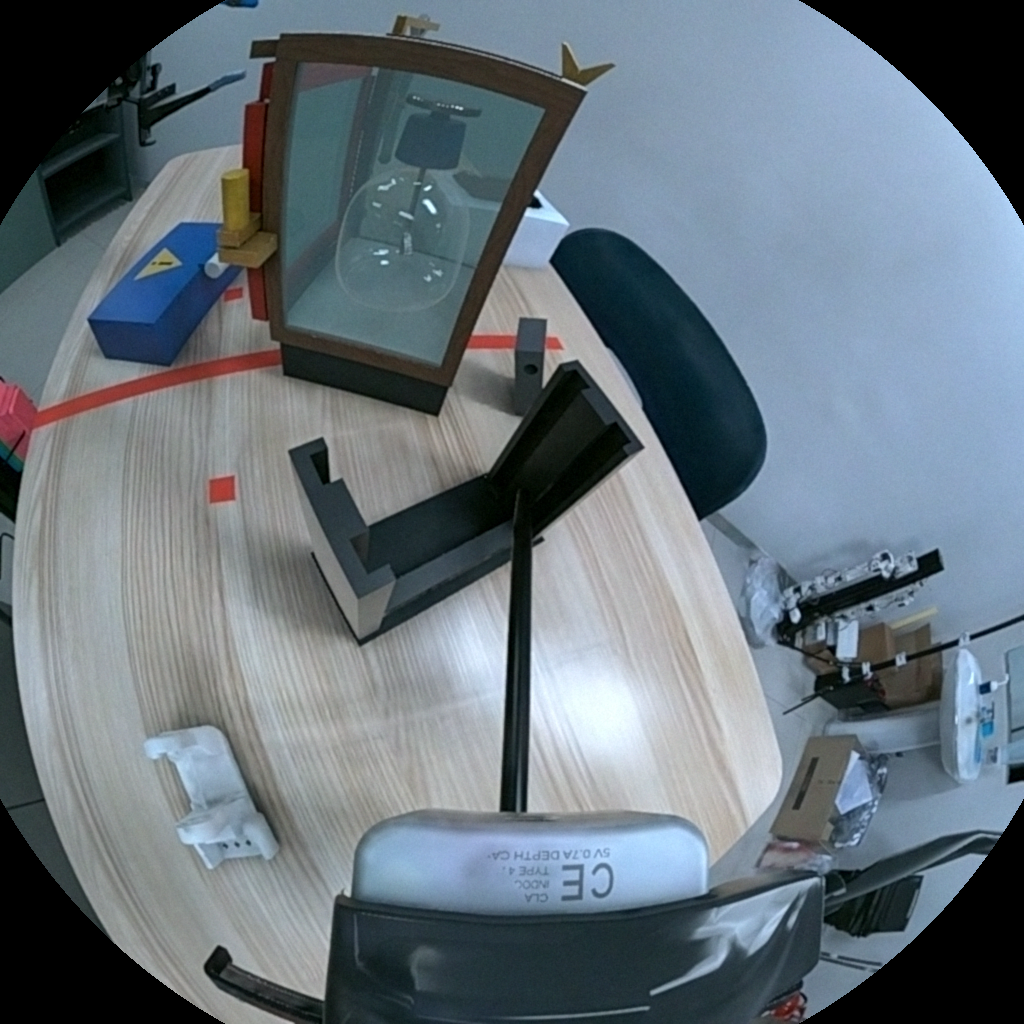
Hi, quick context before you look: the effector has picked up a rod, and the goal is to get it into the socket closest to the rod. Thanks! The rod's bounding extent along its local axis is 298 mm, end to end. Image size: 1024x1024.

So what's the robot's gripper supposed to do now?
Tilt the rod's rear end 3 degrees left and 14 degrees away from the camera, pivoting on its leading end. Move the rod 4.0 mm left and 5.6 mm toward the camera. Then guide it straight in.
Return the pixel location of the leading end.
[523, 490]
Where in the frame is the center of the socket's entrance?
[530, 369]
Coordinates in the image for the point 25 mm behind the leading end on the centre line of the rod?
[522, 521]
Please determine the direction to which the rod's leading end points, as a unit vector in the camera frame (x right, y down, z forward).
[0.04, -0.76, 0.65]
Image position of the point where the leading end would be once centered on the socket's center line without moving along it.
[517, 484]
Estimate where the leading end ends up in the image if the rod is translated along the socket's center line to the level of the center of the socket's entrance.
[535, 375]
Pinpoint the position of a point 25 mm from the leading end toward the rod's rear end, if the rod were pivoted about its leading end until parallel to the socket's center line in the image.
[519, 526]
